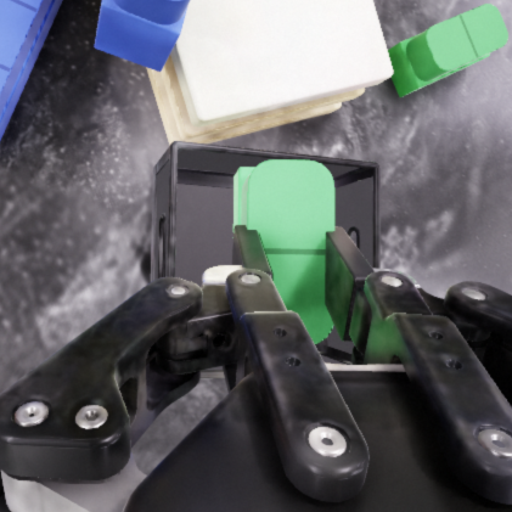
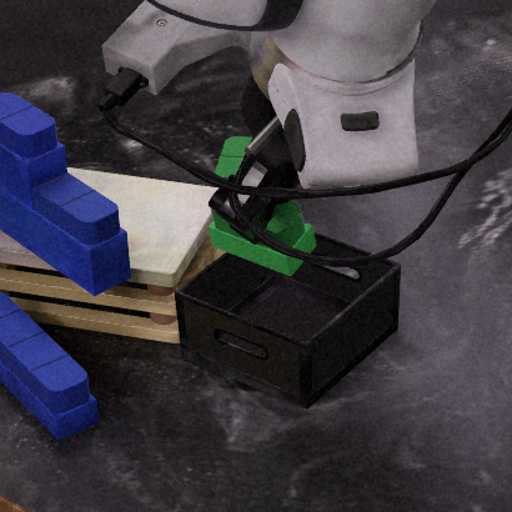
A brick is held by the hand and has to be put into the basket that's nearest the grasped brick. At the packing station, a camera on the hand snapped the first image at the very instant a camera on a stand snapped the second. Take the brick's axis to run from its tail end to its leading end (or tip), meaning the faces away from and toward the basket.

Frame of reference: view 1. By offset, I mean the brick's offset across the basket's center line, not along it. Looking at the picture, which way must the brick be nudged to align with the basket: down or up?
Down

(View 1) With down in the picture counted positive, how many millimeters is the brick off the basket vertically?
-4.3 mm

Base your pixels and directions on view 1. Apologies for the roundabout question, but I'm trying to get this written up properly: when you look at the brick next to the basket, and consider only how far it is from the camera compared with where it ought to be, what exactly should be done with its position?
Move it farther from the camera

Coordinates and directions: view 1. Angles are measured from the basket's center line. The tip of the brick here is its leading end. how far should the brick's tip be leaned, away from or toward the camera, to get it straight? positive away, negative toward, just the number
-14°
